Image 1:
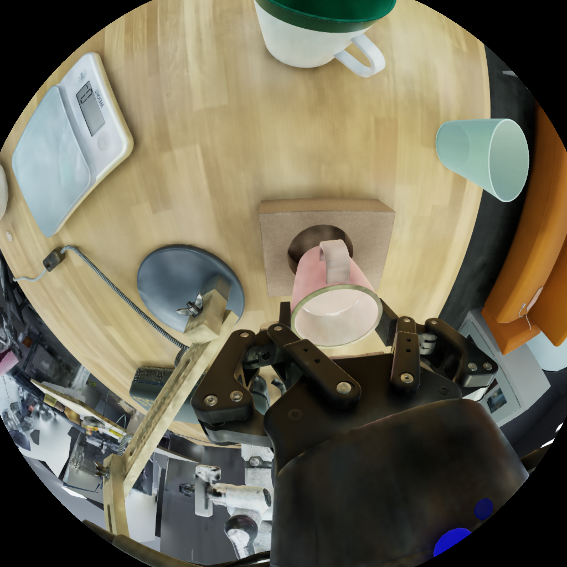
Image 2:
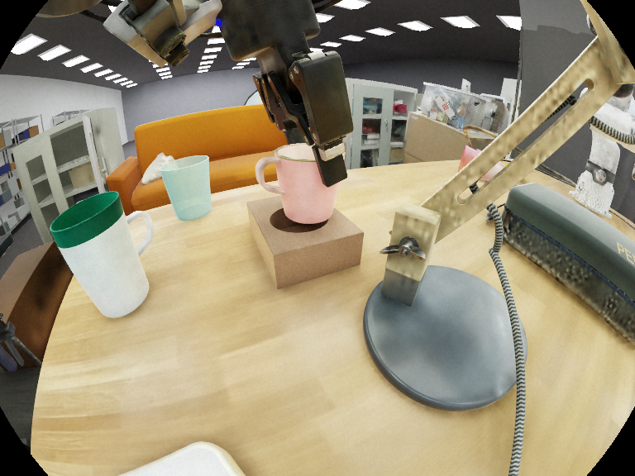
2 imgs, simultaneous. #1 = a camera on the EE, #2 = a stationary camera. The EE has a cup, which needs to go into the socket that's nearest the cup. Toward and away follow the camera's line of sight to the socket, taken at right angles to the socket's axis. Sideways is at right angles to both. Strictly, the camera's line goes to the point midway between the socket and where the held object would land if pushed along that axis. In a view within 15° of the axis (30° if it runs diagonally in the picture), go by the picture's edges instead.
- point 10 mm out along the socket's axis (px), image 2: (298, 208)
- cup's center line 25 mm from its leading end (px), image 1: (328, 284)
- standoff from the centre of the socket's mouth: 1.7 mm
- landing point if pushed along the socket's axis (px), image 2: (308, 214)
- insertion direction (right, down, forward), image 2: [0.00, 0.85, 0.53]
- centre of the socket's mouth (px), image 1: (321, 255)
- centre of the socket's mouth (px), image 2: (299, 217)
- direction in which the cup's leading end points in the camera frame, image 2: [-0.04, 0.83, 0.56]
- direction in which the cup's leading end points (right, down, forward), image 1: [0.01, -0.63, 0.78]
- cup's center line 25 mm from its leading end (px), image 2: (308, 190)
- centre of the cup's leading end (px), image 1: (324, 267)
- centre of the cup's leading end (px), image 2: (308, 212)
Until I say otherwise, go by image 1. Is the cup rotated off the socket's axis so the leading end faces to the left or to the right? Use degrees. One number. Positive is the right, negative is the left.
3
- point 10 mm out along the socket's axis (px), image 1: (323, 261)
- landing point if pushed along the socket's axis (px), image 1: (324, 266)
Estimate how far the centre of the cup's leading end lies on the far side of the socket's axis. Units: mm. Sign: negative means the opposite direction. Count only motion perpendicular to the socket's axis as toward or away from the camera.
12.1
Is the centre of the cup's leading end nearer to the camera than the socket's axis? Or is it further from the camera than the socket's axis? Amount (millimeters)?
12.1 mm further
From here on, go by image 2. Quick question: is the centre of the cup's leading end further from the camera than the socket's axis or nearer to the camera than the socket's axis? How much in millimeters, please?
7.4 mm further
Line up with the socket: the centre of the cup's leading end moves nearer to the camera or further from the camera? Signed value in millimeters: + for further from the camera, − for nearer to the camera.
-7.4
